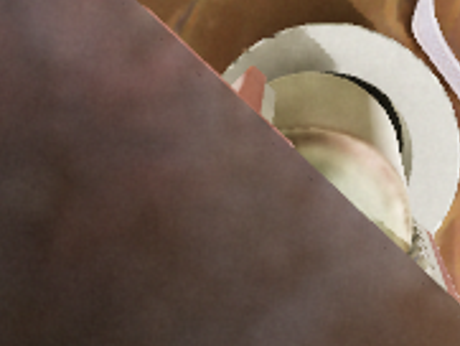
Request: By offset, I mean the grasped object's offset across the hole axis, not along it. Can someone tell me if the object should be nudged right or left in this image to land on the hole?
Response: It should be nudged right.
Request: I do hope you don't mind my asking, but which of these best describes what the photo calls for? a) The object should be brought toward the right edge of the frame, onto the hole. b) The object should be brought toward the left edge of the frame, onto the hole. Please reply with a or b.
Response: a
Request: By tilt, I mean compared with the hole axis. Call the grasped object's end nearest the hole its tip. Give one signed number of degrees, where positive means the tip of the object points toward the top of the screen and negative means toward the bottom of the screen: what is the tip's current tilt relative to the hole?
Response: 11
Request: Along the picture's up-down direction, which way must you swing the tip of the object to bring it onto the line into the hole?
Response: Downward
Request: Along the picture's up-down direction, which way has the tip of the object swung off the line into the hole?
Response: Upward
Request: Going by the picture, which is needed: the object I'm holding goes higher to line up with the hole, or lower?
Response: lower
